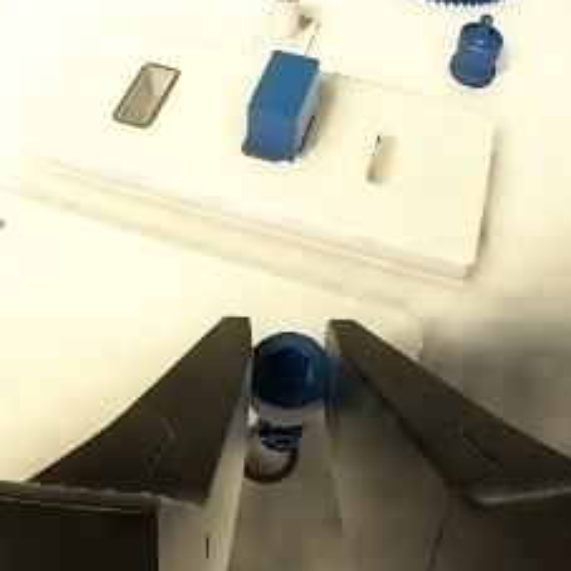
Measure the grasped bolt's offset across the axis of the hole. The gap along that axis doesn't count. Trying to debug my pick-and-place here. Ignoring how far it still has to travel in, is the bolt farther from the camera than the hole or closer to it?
Farther
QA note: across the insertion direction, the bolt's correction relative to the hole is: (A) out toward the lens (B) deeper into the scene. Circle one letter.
A
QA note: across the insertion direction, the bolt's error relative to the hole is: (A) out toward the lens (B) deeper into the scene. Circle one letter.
B
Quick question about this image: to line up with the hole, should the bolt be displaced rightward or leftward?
It should be displaced leftward.
